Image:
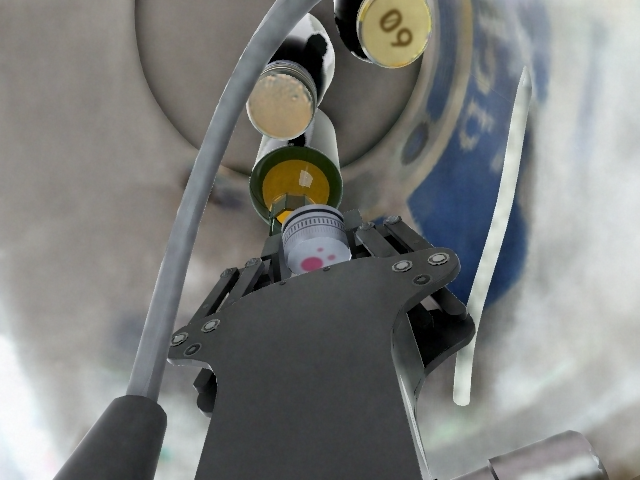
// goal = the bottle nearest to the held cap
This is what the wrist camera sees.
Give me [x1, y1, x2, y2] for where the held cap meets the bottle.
[230, 170, 390, 330]
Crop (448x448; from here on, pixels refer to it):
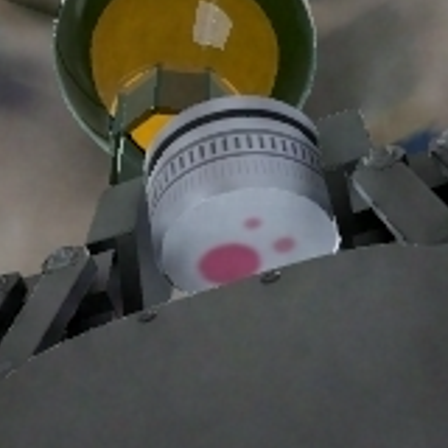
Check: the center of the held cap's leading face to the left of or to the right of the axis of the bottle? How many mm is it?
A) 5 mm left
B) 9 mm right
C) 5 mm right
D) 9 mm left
B
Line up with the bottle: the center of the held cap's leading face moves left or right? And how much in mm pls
left, 9 mm
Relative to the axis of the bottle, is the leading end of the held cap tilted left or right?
left
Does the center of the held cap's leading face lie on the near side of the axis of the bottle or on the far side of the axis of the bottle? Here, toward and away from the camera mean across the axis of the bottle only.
near side
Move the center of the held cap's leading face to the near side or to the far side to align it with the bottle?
far side
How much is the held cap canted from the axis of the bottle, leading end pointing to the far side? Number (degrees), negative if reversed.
-11
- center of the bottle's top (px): (177, 166)
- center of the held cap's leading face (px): (234, 163)
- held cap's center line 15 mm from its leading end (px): (246, 232)
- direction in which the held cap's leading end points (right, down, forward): [-0.13, -0.72, 0.68]
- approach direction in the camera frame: [0.00, -0.57, 0.82]
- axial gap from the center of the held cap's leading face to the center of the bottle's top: 4 mm
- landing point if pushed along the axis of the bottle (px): (234, 149)
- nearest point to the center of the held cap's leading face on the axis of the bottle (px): (175, 180)
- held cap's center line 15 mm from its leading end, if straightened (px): (233, 217)
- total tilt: 14°
